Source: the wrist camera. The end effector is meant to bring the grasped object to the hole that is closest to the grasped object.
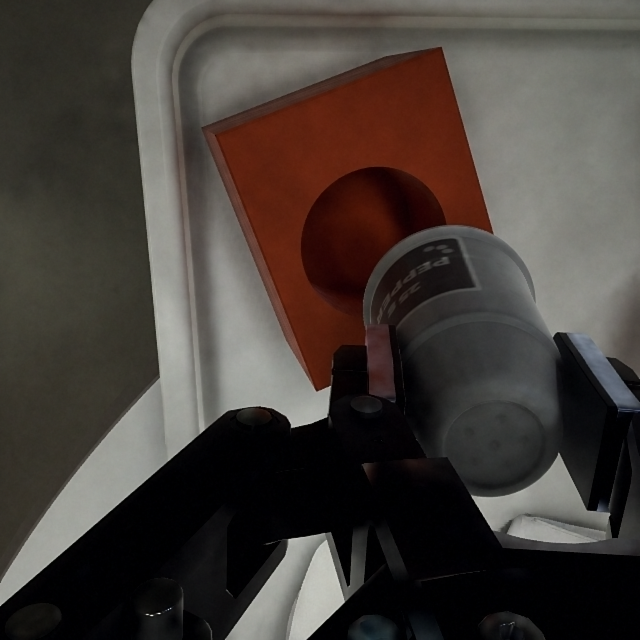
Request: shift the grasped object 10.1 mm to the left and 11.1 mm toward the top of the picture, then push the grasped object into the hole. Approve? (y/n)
No. Tilt the grasped object's rear end 15 degrees to the right and 6 degrees toward the top of the picture, pivoting on its leading end. Then make that move, and slide it straight in.
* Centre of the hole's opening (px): (375,244)
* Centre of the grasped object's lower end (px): (447,306)
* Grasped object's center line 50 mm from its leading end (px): (476,391)
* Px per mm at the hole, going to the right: 3.1
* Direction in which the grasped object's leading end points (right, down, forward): [0.04, -0.38, 0.92]
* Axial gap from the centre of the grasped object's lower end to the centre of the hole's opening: 35.9 mm
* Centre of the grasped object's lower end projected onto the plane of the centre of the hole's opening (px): (405,277)
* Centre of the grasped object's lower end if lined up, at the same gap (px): (414,268)
